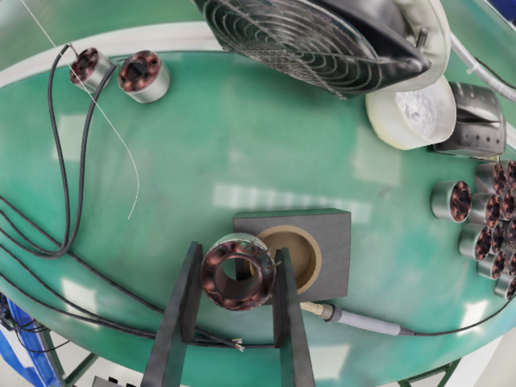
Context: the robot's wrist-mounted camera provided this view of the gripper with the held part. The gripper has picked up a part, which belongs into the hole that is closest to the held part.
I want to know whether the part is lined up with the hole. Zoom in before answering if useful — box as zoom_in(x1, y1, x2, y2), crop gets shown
zoom_in(100, 137, 350, 387)
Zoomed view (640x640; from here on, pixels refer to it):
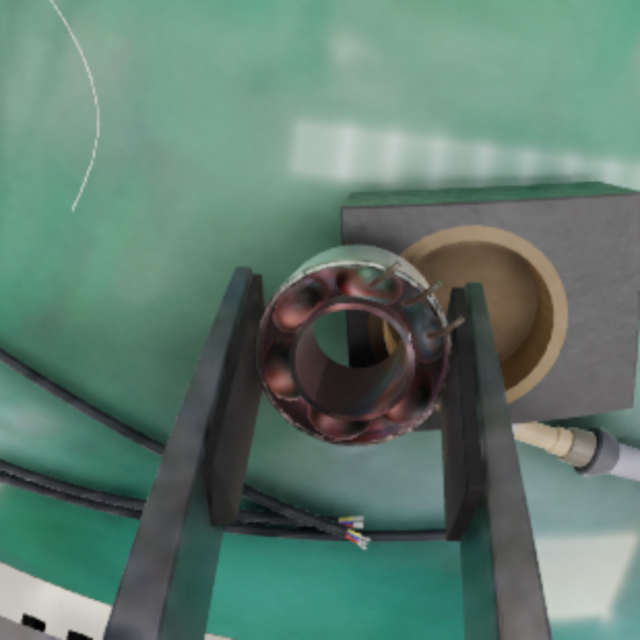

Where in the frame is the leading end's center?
(357, 324)

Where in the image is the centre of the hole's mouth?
(470, 324)

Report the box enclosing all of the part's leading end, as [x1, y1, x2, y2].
[277, 244, 438, 399]

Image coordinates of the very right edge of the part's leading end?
(438, 315)

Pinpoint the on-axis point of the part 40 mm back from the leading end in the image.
(351, 368)

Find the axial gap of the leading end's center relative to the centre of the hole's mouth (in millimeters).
3.7 mm

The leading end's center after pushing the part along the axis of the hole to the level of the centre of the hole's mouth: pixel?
(358, 320)

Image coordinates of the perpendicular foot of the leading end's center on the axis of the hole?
(471, 329)

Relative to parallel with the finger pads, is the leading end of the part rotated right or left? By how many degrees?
Left, 0.2°

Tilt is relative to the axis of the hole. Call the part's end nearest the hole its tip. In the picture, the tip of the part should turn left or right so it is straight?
right

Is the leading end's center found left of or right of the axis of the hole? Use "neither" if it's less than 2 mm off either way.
Left

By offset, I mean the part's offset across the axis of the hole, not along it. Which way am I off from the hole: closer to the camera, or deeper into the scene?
Closer to the camera.

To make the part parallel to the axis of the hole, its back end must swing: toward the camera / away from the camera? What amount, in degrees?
Away, 5.2°

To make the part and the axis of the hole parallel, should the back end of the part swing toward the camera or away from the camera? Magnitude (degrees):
Away, 5.2°
